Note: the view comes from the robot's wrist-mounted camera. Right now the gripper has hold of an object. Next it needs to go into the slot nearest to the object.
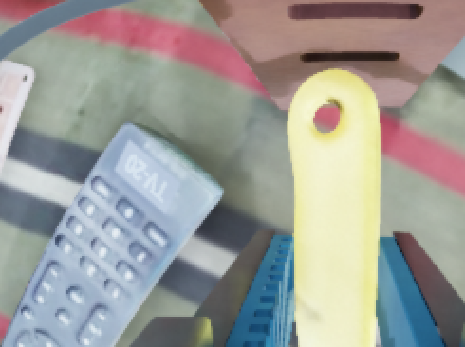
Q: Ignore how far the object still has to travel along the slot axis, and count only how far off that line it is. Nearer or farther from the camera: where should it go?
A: farther
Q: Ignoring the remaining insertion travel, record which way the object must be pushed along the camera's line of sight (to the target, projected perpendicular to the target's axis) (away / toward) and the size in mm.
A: Away, 8.1 mm
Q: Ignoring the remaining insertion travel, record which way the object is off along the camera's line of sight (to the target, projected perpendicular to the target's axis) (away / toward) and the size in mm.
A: Toward, 8.1 mm
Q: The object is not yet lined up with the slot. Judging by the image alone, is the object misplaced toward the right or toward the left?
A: Toward the left
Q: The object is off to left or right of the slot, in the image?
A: Left
